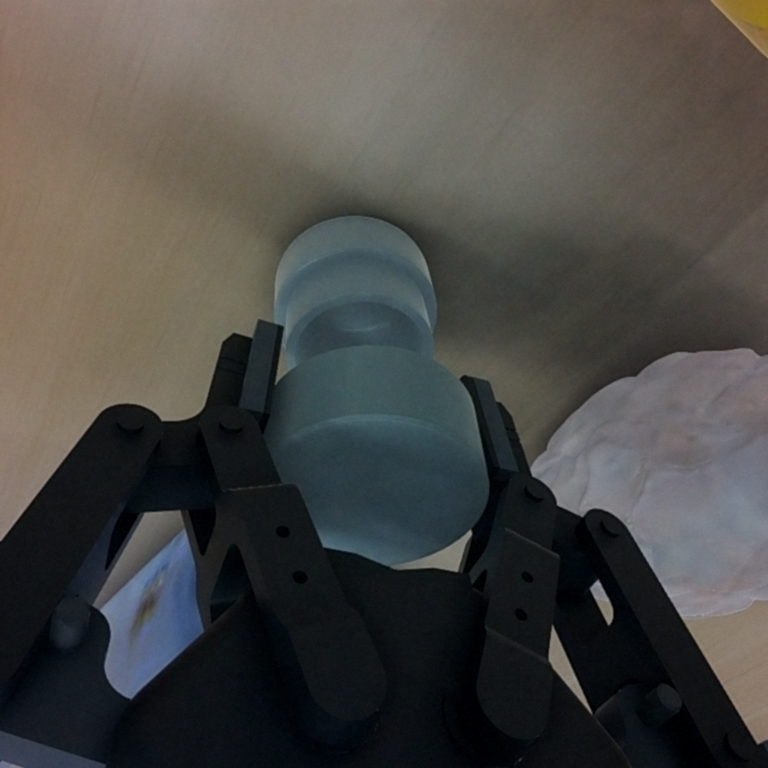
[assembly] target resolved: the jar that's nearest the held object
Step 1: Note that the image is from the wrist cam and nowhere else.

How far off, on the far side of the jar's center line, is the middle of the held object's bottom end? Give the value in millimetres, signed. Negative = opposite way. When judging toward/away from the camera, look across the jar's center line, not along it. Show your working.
Leading end at (368, 428), jar at (360, 355)
Gap along the axis ≈ 35.8 mm
Pushed straight on, it lands at (359, 341)
Its miss has a component of 14.4 px closer to the camera
Scale that way ≈ 2.69 px/mm
Offset = 14.4 / 2.69 = 5.4 mm
=> -5.4

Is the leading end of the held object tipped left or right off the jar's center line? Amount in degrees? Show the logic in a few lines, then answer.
Leading end at (368, 428)
20 mm back along its center line: (370, 491)
If it were straight, that would be at (375, 490)
The difference has a component of 5.1 px left
At about 4.4 px/mm, that's 5.1 / 4.4 = 1.2 mm
Its tail end leans asin(1.2 / 20) = 3° that way, so its leading end points right
=> right, 3°
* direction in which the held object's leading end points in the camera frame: [-0.04, -0.66, 0.75]
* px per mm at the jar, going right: 3.4
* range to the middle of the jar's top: 19.8 cm
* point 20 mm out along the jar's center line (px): (365, 401)
